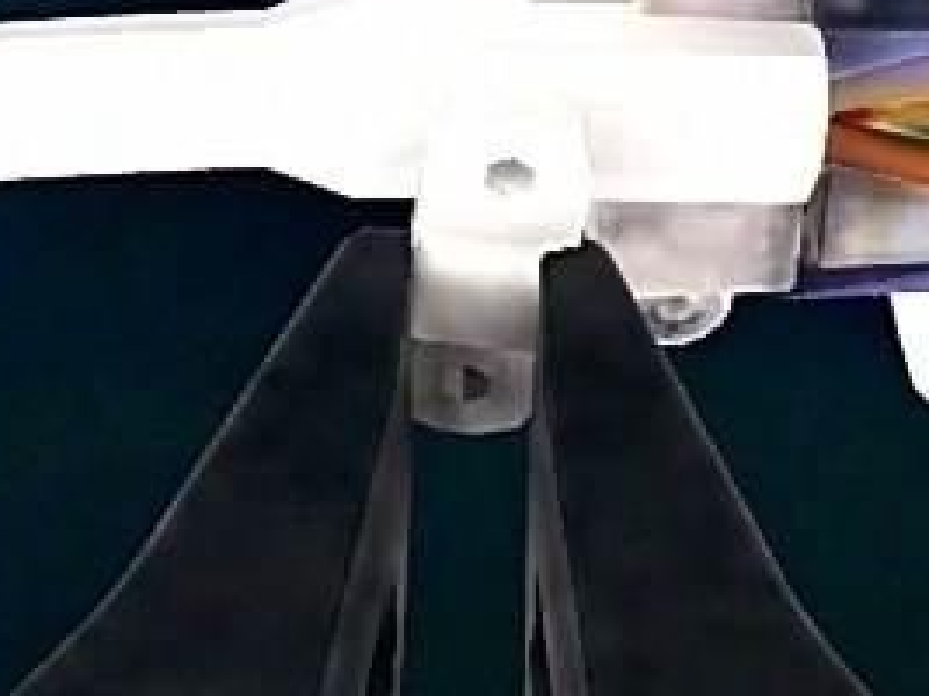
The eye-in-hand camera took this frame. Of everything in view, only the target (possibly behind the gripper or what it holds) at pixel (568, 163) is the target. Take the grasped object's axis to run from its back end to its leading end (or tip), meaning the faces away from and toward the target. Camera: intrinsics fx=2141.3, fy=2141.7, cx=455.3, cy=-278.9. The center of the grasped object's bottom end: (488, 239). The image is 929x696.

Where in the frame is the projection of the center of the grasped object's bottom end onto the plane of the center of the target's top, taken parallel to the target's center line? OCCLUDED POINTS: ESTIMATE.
(477, 139)
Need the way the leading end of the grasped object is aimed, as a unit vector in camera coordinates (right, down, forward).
[0.04, -0.52, 0.85]
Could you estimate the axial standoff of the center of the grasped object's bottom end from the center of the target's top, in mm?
7 mm
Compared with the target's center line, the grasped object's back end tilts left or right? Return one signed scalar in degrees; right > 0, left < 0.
-6
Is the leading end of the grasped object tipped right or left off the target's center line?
Right
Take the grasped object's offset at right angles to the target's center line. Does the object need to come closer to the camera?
No.
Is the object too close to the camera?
Yes.
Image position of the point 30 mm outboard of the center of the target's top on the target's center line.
(652, 670)
